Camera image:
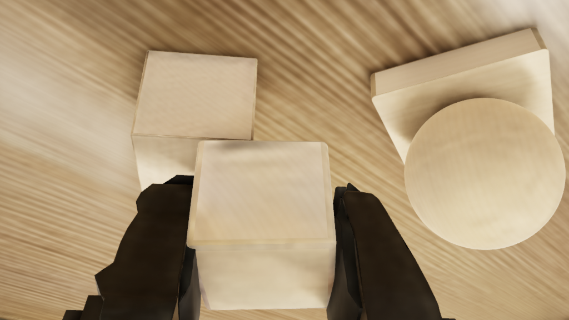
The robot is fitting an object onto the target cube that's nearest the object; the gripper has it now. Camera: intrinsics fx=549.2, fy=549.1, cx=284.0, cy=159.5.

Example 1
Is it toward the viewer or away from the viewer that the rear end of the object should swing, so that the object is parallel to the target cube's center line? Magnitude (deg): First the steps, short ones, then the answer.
Leading end at (266, 180)
20 mm back along its center line: (265, 246)
If it were straight, that would be at (266, 252)
The difference has a component of 4.5 px toward the viewer
At about 1.88 px/mm, that's 4.5 / 1.88 = 2.4 mm
Its rear end leans asin(2.4 / 20) = 7° that way, so its leading end points away from the viewer
So: away, 7°
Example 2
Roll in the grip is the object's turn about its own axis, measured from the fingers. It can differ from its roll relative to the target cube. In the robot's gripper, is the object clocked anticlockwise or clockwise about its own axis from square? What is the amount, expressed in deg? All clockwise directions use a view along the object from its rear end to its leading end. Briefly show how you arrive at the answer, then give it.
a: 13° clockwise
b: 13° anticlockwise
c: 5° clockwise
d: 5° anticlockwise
Across its leading end, its midline runs from (205, 180) to (328, 179)
Square in the fingers, that would run from (204, 177) to (327, 182)
So it's rolled about 5° anticlockwise
So: d
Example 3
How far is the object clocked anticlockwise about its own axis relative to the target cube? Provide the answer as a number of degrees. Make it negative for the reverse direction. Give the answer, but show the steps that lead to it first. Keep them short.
Across its leading end, its midline runs from (205, 180) to (328, 179)
Matched to the target cube, that would run from (204, 176) to (327, 183)
So it's rolled about 7° anticlockwise
So: 7
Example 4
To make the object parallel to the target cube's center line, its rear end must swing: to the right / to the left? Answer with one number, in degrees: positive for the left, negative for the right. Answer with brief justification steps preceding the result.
Leading end at (266, 180)
20 mm back along its center line: (265, 246)
If it were straight, that would be at (266, 252)
The difference has a component of 1.4 px to the left
At about 4.28 px/mm, that's 1.4 / 4.28 = 0.3 mm
Its rear end leans asin(0.3 / 20) = 1° that way, so its leading end points to the right
So: -1
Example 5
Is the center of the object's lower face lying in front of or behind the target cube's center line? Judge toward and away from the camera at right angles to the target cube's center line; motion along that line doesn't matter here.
in front
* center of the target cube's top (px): (193, 169)
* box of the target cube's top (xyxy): [129, 134, 253, 199]
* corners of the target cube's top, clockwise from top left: (129, 134), (253, 141), (246, 199), (141, 194)
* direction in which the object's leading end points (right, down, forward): [-0.01, -0.75, 0.66]
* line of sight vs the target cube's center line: 57°
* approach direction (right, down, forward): [-0.01, -0.82, 0.57]
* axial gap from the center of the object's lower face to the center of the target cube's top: 6.7 mm
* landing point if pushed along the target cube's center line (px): (267, 158)
